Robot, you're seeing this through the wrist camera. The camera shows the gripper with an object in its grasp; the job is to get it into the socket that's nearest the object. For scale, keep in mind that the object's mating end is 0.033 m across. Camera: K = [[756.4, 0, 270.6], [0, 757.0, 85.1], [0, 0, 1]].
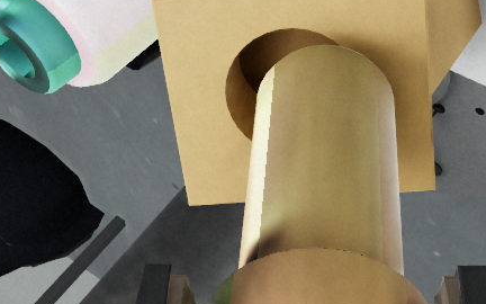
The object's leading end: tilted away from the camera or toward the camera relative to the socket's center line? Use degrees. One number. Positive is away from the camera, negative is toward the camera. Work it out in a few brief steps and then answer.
If it were straight, the object would be seen about 23° from end-on
It's seen about 33° from end-on
Its tail end leans 33 - 23 = 10° away from the camera, so its leading end points toward the camera
So: -10
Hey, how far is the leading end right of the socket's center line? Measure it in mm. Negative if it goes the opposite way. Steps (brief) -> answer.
Leading end at [325, 100], socket at [293, 94]
Gap along the axis ≈ 3.3 mm
Pushed straight in, it lands at [325, 95]
Its miss has a component of 31.6 px right
Scale that way ≈ 4.02 px/mm
Offset = 31.6 / 4.02 = 7.9 mm
So: 7.9
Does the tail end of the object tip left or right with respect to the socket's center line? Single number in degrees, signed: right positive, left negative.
1
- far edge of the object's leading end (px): [320, 153]
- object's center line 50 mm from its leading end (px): [321, 245]
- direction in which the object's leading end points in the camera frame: [0.07, -0.53, 0.85]
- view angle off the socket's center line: 23°
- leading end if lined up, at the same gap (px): [293, 99]
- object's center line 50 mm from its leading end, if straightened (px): [321, 208]
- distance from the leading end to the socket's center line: 7.9 mm
